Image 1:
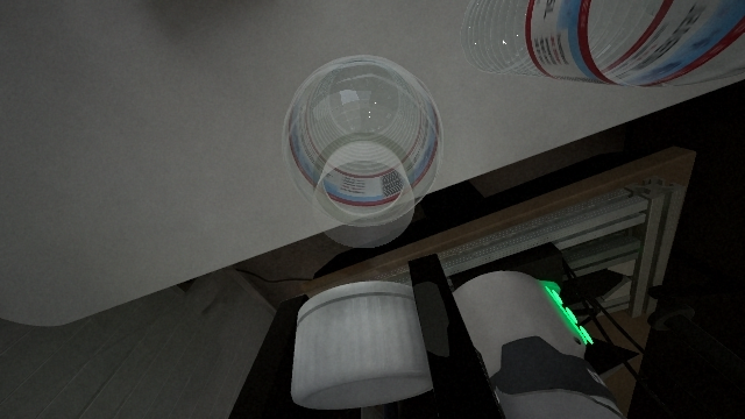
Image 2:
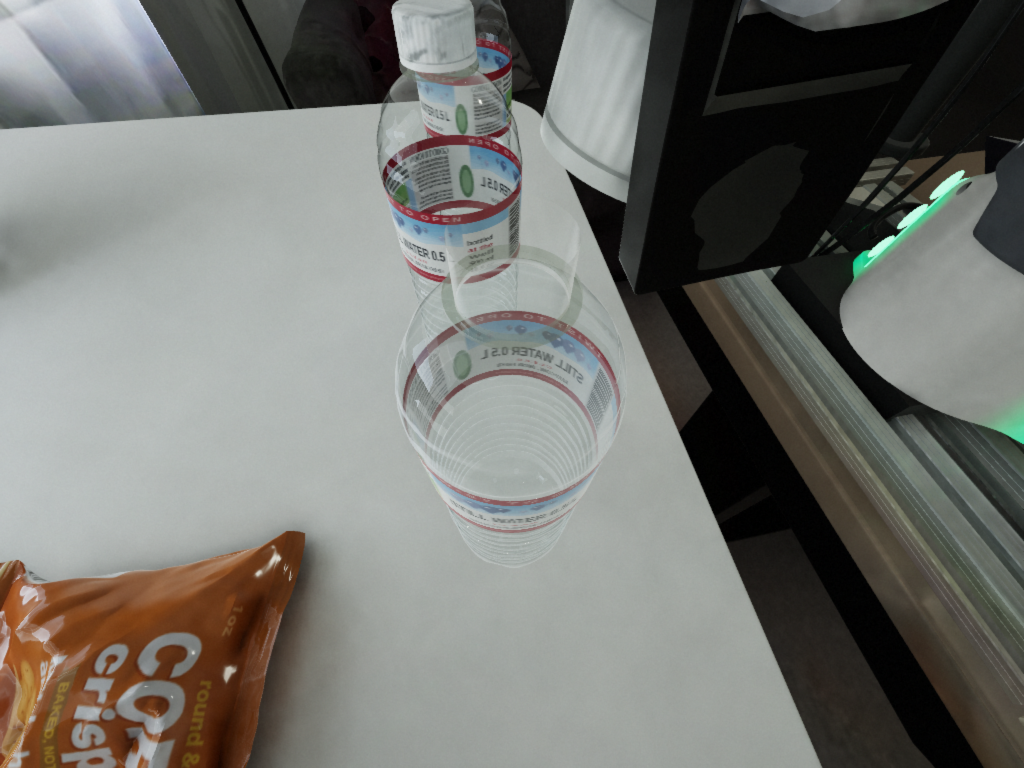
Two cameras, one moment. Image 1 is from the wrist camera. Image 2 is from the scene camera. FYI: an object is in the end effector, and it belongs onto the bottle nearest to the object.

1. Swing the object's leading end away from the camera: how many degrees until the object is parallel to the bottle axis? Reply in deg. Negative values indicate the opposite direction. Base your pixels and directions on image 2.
4.2
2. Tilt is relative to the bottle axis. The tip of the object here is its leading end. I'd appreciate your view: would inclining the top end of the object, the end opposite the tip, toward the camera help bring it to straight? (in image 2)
Yes
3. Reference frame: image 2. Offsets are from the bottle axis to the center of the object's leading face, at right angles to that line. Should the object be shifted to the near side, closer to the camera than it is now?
No
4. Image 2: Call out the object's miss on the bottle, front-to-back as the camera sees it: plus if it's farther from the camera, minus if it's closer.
-2 mm
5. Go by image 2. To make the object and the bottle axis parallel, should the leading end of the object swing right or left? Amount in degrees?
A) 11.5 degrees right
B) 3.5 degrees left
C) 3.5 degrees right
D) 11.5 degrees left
A
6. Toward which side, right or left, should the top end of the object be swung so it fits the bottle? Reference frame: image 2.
left
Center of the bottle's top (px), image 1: (363, 184)
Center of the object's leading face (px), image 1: (363, 314)
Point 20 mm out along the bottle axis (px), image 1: (364, 225)
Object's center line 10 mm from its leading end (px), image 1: (368, 366)
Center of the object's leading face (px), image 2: (638, 155)
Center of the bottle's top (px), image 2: (512, 289)
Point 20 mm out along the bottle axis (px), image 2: (513, 198)
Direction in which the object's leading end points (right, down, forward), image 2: [-0.21, 0.56, 0.80]
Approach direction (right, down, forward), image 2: [0.00, 0.54, 0.84]
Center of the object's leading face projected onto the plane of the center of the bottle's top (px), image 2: (597, 305)
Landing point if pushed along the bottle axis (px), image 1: (363, 234)
